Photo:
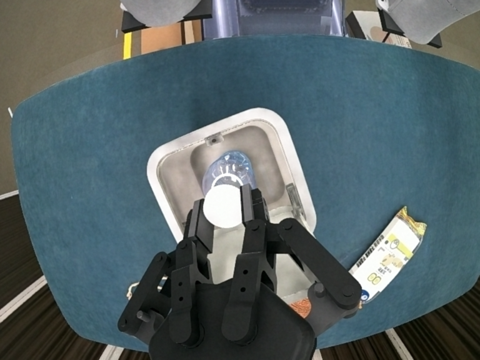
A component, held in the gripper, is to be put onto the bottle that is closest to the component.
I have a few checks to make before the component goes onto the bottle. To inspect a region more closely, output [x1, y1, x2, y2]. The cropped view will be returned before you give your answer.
[170, 140, 270, 240]
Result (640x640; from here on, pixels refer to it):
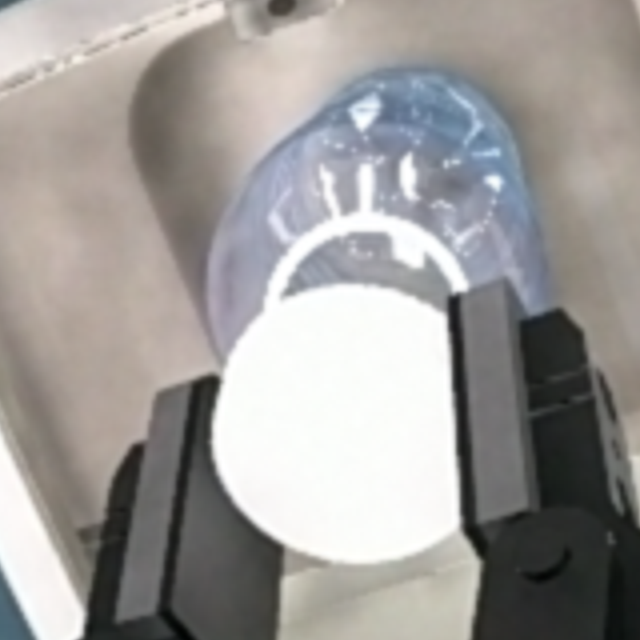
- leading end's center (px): [358, 403]
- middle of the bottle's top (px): [368, 319]
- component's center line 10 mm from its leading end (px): [349, 452]
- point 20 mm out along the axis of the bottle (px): [357, 353]
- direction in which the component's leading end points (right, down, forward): [0.05, -0.45, 0.89]
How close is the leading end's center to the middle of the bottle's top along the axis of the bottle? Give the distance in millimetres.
Unclear when looking along the axis: roughly 34 to 55 mm. A side view would settle it.
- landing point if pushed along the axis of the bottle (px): [381, 323]
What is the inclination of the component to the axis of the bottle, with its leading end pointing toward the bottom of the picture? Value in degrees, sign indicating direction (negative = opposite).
-16
